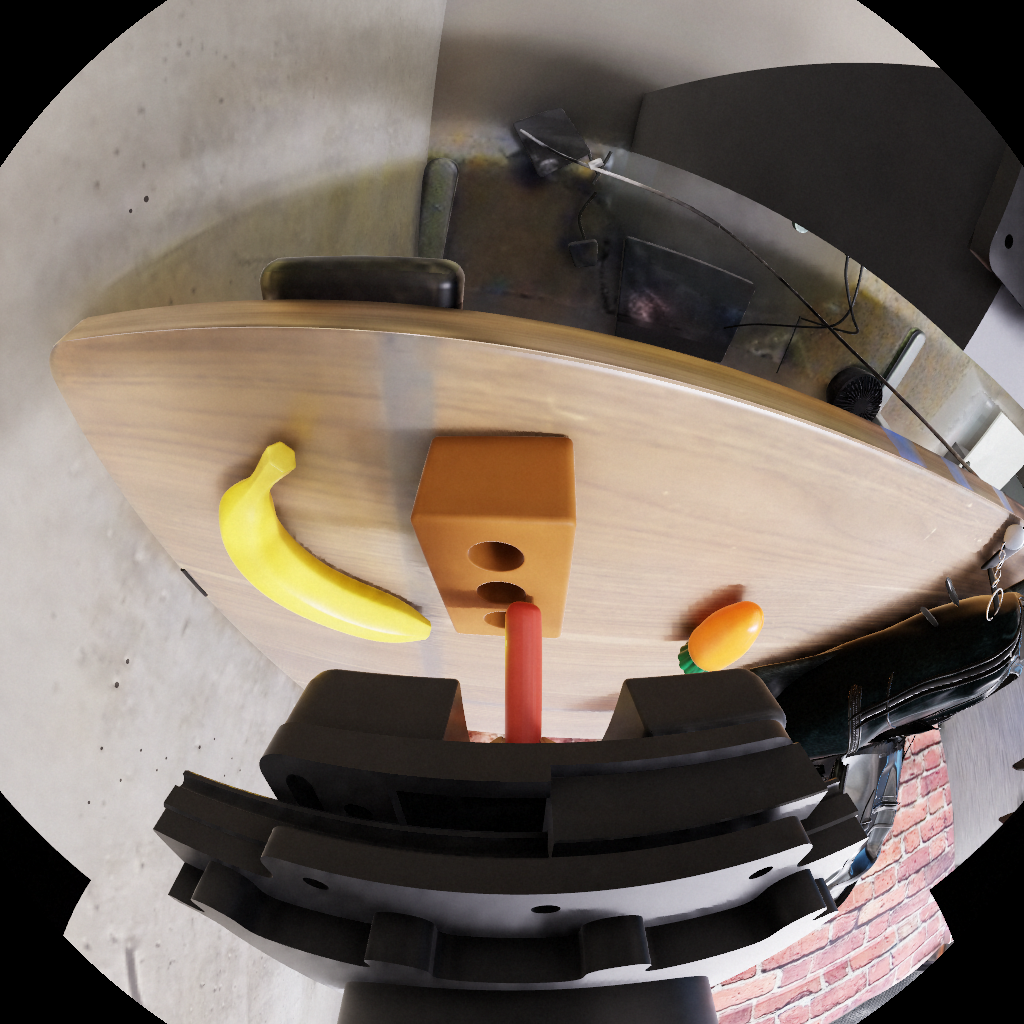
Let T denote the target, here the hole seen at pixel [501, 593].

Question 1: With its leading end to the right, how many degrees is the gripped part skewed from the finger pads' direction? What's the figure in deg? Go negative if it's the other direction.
4
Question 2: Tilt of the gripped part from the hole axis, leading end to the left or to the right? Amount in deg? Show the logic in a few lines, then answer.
Leading end at (523, 604)
50 mm back along its center line: (512, 723)
If it were straight, that would be at (515, 723)
The difference has a component of 2.8 px to the left
At about 2.71 px/mm, that's 2.8 / 2.71 = 1.0 mm
Its rear end leans asin(1.0 / 50) = 1° that way, so its leading end points to the right
Answer: 1° right
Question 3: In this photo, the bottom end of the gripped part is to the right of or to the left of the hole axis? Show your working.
Leading end at (523, 604), hole at (501, 593)
Gap along the axis ≈ 1.7 mm
Pushed straight in, it lands at (523, 600)
Its miss has a component of 23.1 px to the right
Scale that way ≈ 2.42 px/mm
Offset = 23.1 / 2.42 = 9.5 mm
Answer: Right
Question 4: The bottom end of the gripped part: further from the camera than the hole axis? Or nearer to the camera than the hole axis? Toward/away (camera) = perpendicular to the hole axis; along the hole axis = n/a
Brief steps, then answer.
Leading end at (523, 604), hole at (501, 593)
Gap along the axis ≈ 1.7 mm
Pushed straight in, it lands at (523, 600)
Its miss has a component of 5.6 px further from the camera
Scale that way ≈ 1.09 px/mm
Offset = 5.6 / 1.09 = 5.1 mm
Answer: Further
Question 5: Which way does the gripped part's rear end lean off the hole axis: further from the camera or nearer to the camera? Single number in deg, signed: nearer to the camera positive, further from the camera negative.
-1
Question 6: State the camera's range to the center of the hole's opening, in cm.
17.5 cm
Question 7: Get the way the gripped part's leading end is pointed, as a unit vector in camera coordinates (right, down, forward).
[0.09, -0.79, 0.60]
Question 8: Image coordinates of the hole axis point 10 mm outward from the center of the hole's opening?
(499, 615)
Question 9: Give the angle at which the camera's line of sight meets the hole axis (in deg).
63
